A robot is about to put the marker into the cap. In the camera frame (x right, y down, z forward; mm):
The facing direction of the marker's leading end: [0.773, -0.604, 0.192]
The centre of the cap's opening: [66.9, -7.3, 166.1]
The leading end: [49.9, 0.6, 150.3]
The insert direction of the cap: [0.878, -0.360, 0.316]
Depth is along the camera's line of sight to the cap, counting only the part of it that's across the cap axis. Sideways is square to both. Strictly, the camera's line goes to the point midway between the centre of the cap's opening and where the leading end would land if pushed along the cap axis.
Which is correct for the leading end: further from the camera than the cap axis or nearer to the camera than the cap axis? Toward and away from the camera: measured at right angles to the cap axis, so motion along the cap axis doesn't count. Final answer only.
nearer
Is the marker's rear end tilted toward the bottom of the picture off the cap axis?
yes
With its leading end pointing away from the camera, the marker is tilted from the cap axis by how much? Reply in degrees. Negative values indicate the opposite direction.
-9
